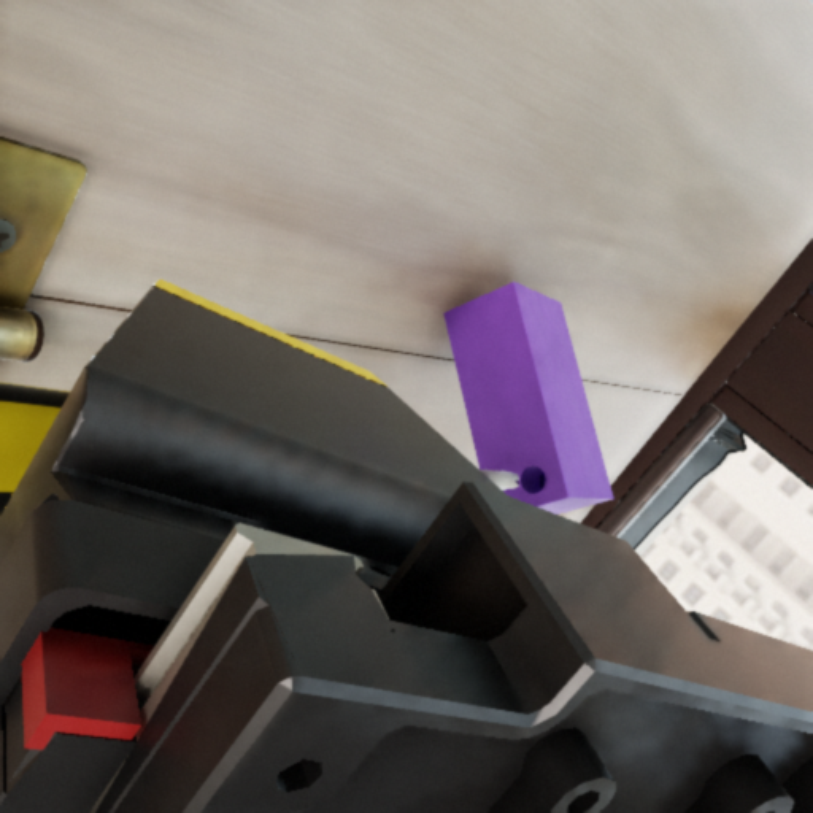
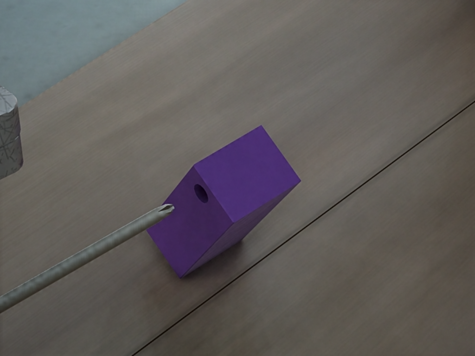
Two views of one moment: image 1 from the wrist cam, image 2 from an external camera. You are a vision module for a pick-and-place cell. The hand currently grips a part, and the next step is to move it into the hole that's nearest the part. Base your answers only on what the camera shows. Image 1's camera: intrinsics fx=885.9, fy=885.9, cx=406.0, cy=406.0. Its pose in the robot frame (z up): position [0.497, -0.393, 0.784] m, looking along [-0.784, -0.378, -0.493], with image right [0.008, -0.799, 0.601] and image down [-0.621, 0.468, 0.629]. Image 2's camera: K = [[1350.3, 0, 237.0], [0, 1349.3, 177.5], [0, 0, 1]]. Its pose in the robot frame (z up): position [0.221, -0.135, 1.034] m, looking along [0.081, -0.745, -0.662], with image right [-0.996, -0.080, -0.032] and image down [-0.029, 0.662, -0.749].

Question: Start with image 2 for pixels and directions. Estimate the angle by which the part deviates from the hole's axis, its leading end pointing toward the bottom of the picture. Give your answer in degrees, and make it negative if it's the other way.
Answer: 1.1
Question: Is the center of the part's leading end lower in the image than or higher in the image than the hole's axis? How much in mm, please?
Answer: 1 mm higher
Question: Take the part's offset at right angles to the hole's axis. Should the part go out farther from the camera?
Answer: Yes
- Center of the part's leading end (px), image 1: (516, 481)
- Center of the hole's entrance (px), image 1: (533, 479)
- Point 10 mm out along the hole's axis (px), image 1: (517, 478)
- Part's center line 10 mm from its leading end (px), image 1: (500, 480)
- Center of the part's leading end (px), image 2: (173, 206)
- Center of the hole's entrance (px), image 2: (201, 193)
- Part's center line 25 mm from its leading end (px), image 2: (119, 236)
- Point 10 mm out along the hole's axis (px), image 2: (180, 205)
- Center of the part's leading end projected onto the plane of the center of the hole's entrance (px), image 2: (200, 189)
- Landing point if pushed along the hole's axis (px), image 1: (537, 482)
